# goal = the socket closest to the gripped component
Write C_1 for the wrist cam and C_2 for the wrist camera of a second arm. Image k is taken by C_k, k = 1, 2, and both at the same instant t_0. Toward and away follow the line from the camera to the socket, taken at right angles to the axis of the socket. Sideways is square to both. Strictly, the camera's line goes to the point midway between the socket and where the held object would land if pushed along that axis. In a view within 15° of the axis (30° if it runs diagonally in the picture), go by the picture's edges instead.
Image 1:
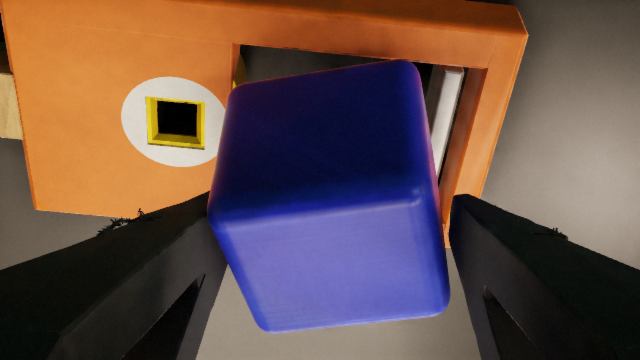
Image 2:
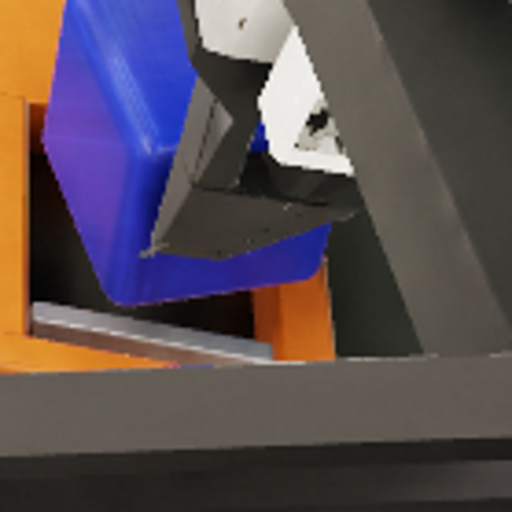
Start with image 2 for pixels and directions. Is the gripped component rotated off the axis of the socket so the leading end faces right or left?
Right
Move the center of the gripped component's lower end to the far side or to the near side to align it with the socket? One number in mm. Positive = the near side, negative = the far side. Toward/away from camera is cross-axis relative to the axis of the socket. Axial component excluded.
3.8
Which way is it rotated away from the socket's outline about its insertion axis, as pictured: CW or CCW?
CCW
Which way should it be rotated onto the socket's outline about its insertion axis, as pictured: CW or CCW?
CW
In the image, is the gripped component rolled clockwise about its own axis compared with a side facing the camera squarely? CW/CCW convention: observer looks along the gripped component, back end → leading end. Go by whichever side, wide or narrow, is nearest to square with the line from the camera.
No
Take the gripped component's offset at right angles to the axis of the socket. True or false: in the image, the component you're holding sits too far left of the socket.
False
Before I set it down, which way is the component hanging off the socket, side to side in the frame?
Right
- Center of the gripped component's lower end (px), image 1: (337, 133)
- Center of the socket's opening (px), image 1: (347, 140)
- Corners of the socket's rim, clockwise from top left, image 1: (232, 43), (486, 69), (445, 223), (226, 202)
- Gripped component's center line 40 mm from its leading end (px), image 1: (335, 270)
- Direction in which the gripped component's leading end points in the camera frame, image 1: [0.03, -0.69, 0.72]
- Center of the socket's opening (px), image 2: (150, 234)
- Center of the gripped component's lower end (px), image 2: (175, 213)
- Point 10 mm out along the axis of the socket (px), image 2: (163, 196)
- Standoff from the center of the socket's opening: 3.4 mm
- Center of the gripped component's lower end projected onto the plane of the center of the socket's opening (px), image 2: (171, 226)
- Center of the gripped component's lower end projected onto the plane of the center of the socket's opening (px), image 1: (337, 125)
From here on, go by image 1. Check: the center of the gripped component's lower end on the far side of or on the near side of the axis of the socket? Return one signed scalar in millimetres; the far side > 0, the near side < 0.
-4.2
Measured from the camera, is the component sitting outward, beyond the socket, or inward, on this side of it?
Inward
